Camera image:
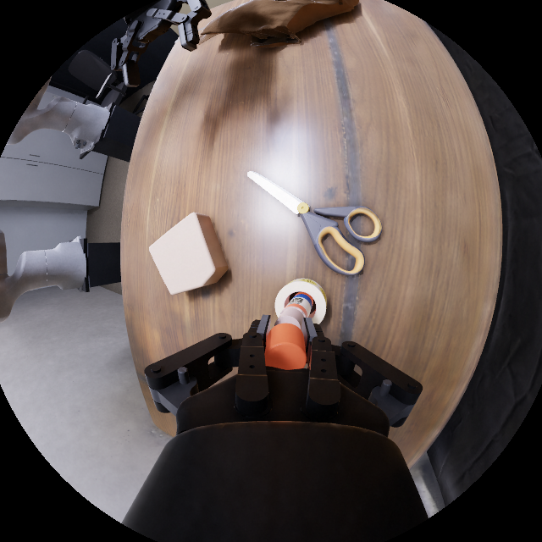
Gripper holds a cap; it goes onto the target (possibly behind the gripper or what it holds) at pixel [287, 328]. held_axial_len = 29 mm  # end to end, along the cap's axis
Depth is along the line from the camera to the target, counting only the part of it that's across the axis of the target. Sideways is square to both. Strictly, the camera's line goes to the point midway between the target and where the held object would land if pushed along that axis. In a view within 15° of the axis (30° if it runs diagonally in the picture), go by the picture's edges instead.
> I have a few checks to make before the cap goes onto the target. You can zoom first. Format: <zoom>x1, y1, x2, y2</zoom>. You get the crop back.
<zoom>230, 290, 330, 390</zoom>
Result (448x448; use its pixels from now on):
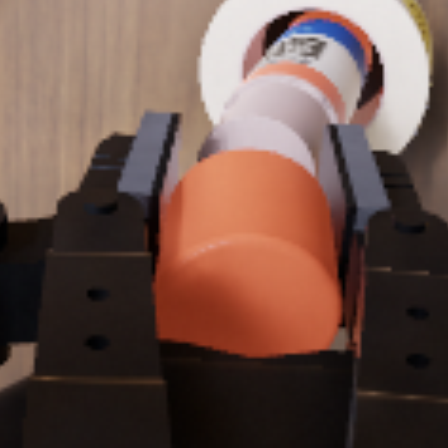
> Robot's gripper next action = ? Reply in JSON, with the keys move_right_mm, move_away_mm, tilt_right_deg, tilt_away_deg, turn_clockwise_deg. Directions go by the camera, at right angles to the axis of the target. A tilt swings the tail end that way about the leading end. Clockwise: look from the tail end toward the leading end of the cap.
{"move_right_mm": -3.3, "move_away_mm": 4.7, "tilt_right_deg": -13, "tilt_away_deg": 2, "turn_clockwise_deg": 0}
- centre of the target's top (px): (255, 172)
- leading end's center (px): (248, 220)
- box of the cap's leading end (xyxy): [167, 148, 329, 286]
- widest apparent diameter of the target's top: 121 px
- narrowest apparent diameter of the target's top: 108 px
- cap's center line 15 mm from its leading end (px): (247, 267)
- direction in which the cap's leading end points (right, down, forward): [0.08, -0.17, 0.98]
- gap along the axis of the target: 28 mm
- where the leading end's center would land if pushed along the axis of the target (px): (280, 162)
